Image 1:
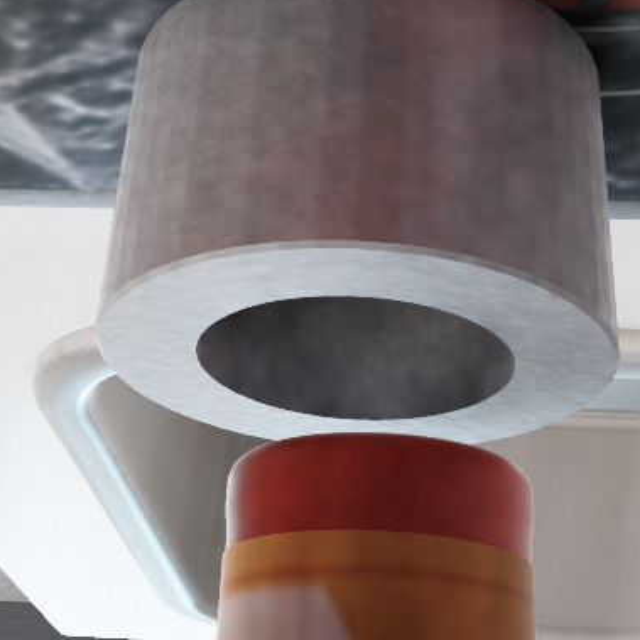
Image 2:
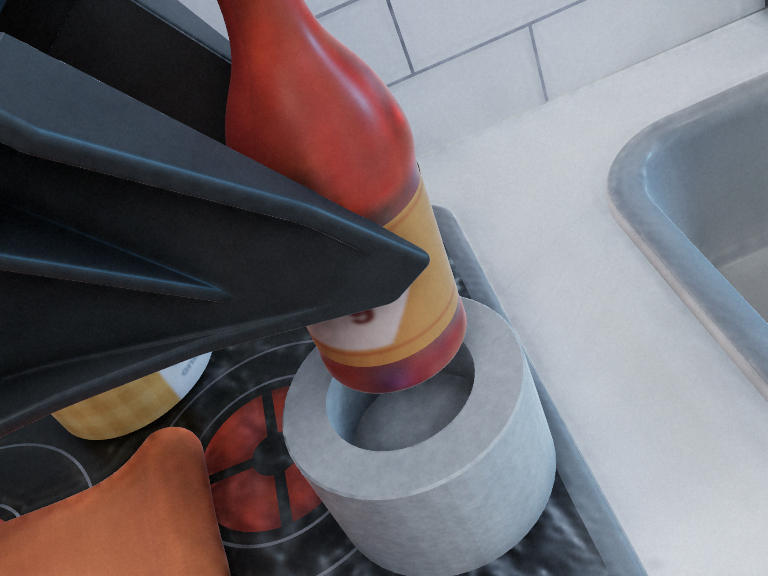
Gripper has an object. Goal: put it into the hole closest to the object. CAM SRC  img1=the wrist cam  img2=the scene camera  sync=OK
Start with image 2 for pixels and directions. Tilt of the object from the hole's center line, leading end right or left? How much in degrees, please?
2.8° left
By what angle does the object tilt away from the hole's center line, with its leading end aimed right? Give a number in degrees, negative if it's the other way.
-2.8
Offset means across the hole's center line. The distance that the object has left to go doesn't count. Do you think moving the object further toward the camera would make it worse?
No
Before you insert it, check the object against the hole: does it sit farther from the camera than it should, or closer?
Farther
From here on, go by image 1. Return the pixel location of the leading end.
(380, 468)
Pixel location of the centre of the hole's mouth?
(354, 363)
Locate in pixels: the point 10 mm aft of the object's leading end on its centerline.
(378, 561)
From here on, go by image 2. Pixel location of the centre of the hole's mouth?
(398, 384)
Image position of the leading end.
(396, 339)
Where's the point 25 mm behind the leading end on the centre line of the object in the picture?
(364, 260)
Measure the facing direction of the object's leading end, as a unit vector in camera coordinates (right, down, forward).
[0.28, 0.71, 0.64]
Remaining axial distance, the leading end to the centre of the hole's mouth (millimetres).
10.7 mm
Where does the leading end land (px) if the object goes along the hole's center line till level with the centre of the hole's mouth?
(410, 368)
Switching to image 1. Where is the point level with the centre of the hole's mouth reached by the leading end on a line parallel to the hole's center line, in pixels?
(383, 377)
